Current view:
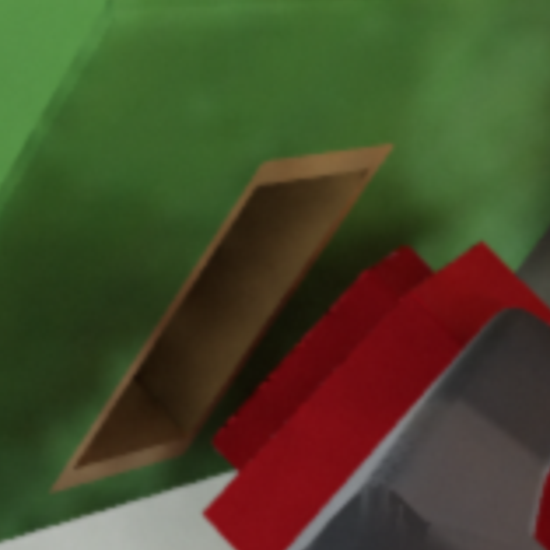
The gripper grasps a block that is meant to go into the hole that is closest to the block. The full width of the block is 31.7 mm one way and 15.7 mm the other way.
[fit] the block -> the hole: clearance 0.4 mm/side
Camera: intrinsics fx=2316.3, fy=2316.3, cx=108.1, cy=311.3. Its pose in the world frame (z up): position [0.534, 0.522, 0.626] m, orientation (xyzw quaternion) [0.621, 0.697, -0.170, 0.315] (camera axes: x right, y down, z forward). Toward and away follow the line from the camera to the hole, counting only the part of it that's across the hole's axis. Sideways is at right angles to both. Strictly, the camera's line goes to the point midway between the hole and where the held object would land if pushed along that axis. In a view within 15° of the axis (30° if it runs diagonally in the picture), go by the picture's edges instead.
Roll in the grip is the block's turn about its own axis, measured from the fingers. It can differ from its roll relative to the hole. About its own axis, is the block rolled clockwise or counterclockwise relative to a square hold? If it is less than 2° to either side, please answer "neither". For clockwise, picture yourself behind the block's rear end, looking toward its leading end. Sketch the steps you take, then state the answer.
Across its leading end, its midline runs from (228, 427) to (386, 253)
Square in the fingers, that would run from (224, 430) to (390, 250)
So it's rolled about 4° counterclockwise
Answer: counterclockwise

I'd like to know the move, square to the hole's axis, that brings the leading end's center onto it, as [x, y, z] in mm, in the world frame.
[-2.2, 1.4, 11.3]

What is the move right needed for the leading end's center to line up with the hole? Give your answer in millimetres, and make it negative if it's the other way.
-4.0

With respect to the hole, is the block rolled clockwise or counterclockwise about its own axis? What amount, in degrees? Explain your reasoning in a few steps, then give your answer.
Across its leading end, its midline runs from (228, 427) to (386, 253)
Matched to the hole, that would run from (226, 428) to (389, 251)
So it's rolled about 2° counterclockwise
Answer: counterclockwise, 2°

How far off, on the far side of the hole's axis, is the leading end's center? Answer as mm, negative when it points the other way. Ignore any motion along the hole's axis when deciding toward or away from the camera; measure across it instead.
10.9

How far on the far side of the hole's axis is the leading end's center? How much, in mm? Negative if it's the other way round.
10.9

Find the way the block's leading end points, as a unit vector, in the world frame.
[-0.64, -0.75, 0.20]

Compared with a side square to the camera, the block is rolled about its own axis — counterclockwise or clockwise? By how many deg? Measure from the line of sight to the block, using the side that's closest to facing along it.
counterclockwise, 33°

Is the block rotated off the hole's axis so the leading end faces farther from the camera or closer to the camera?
closer

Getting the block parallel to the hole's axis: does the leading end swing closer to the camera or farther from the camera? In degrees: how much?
farther, 14°

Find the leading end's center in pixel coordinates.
(304, 343)

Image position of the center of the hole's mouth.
(219, 320)

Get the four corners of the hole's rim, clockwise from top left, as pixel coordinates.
(256, 185), (370, 168), (187, 437), (72, 469)

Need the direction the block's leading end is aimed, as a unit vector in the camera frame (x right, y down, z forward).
[-0.68, -0.71, 0.17]

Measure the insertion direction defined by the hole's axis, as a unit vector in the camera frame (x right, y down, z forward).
[-0.62, -0.67, 0.40]

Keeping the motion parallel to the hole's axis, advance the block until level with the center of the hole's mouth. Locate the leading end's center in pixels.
(283, 321)

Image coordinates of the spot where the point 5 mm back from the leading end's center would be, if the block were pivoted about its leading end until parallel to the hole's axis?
(341, 381)
